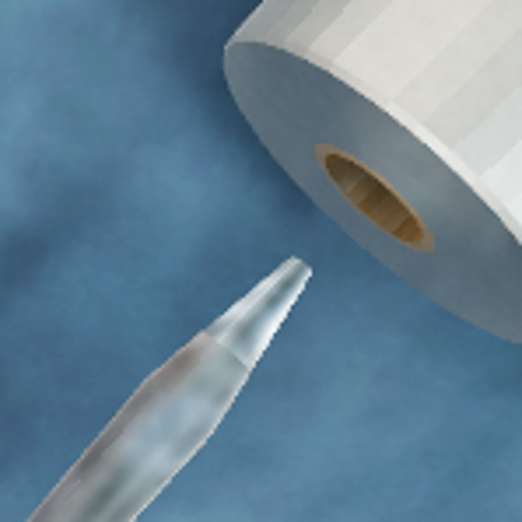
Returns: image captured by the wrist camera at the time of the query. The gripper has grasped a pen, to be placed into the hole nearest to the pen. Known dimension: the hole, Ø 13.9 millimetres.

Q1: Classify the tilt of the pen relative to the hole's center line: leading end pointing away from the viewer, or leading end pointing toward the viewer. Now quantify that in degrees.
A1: 7° away

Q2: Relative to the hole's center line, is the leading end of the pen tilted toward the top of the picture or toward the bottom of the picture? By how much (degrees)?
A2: 6° up
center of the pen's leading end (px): (301, 265)
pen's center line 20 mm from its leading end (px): (181, 403)
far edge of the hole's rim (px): (361, 210)
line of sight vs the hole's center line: 77°
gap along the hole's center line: 9.9 mm
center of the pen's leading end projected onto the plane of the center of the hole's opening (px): (375, 194)
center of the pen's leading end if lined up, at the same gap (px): (300, 267)
